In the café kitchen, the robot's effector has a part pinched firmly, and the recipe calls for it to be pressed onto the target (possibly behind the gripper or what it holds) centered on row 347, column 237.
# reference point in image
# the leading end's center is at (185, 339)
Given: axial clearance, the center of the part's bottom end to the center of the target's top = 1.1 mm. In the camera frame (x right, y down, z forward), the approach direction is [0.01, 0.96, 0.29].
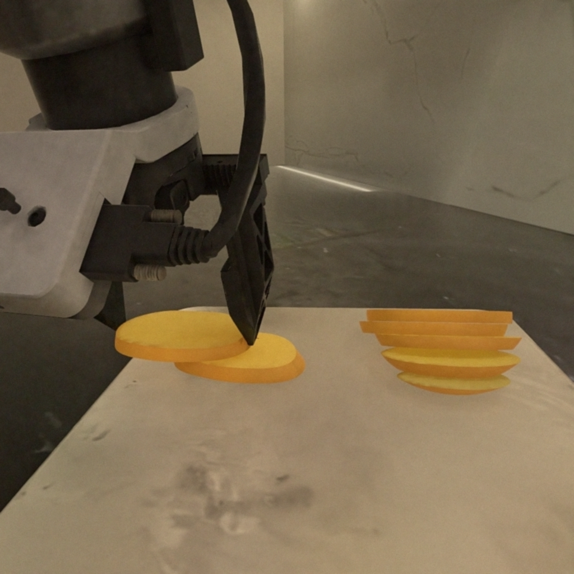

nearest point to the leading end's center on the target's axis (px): (237, 345)
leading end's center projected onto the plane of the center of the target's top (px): (185, 341)
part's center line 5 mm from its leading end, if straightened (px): (184, 330)

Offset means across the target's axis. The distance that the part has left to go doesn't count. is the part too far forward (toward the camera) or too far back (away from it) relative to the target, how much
too far back, 13.5 mm

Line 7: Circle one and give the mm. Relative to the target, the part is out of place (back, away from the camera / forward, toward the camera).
Back, away from the camera, 13.5 mm

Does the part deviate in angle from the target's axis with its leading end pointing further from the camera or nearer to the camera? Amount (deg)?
further, 1°

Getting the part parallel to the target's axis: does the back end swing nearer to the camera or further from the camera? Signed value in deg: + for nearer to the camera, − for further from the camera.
-1

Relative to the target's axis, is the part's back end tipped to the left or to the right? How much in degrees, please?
left, 1°

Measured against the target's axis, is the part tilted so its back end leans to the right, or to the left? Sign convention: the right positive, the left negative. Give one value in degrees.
-1
